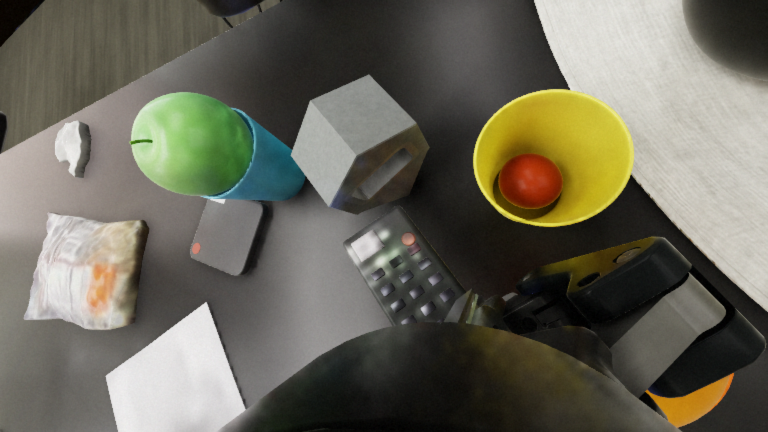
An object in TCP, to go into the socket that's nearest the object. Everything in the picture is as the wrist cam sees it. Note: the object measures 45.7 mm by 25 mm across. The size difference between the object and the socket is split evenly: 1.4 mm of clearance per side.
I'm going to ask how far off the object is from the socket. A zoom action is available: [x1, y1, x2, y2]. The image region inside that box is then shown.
[210, 90, 440, 320]
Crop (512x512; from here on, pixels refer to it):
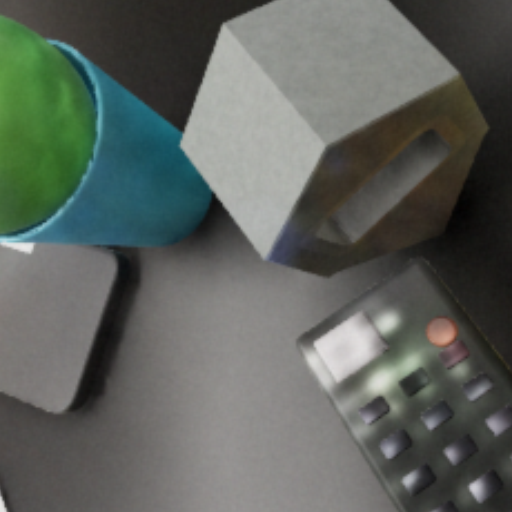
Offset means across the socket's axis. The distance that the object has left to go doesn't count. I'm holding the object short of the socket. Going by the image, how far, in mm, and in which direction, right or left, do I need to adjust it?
27 mm, right
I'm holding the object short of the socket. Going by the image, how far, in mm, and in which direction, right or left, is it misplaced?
27 mm, left
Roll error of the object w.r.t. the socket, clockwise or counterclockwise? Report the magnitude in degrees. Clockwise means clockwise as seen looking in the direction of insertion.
clockwise, 14°
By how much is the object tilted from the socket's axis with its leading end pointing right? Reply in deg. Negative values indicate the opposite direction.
3
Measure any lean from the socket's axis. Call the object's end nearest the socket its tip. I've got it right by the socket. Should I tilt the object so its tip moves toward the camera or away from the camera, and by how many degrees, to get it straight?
Tip toward the camera, 6°
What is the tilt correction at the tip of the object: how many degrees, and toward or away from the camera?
6° toward the camera
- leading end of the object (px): (364, 305)
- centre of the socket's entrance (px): (385, 190)
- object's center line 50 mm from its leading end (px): (463, 447)
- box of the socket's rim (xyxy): [315, 129, 451, 245]
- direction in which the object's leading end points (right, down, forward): [-0.54, -0.74, 0.40]
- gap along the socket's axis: 25 mm
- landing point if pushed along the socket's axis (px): (316, 244)
